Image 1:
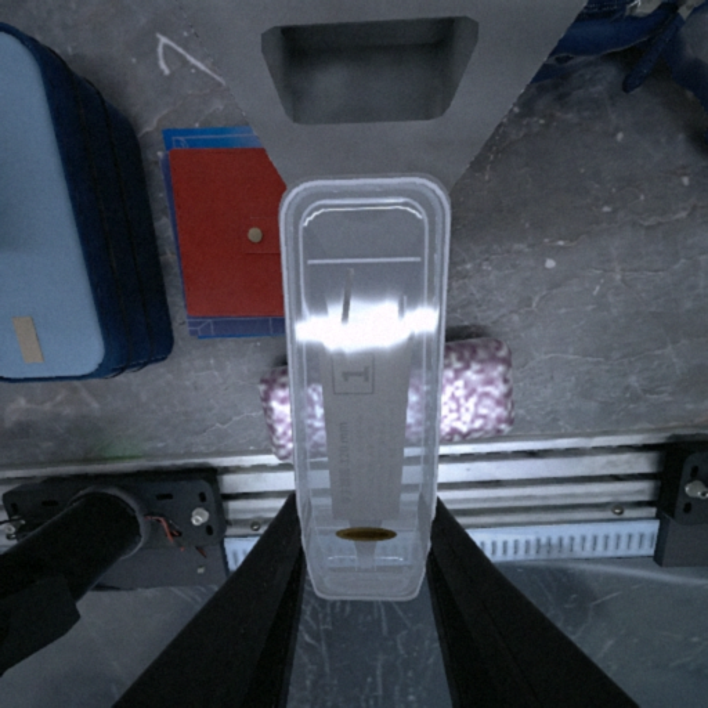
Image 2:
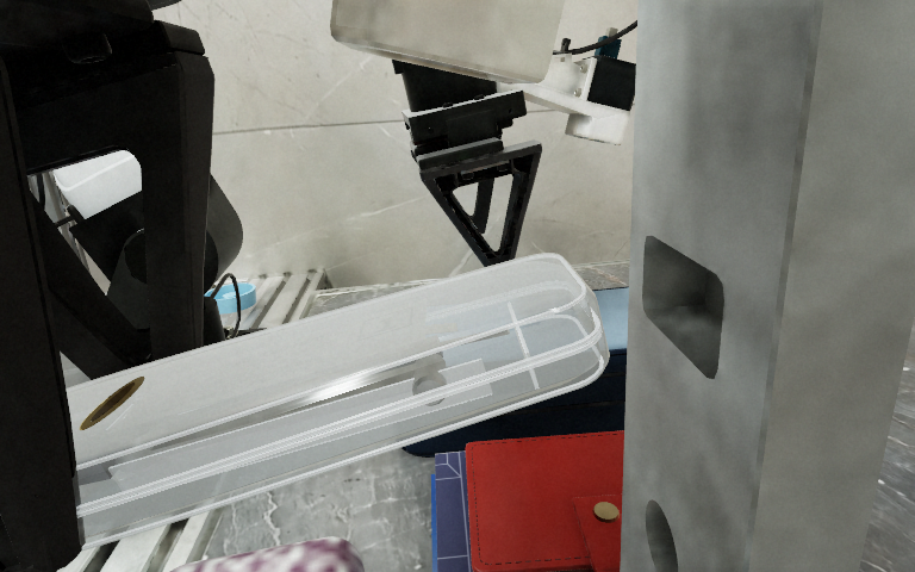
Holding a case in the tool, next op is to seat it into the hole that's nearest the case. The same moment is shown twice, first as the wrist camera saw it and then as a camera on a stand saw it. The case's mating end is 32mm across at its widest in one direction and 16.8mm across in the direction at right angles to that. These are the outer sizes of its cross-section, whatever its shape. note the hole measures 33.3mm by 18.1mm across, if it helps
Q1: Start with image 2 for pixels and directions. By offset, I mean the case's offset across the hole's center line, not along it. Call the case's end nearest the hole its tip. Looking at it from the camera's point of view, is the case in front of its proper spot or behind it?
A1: behind
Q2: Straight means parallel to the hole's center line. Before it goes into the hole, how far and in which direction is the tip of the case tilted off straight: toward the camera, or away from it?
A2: 5° toward the camera
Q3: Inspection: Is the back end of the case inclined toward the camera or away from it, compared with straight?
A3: The back end is inclined 5° away from the camera.
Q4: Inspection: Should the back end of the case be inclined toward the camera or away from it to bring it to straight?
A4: The back end should be inclined 5° toward the camera.
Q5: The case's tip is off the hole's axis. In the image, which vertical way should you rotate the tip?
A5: Down
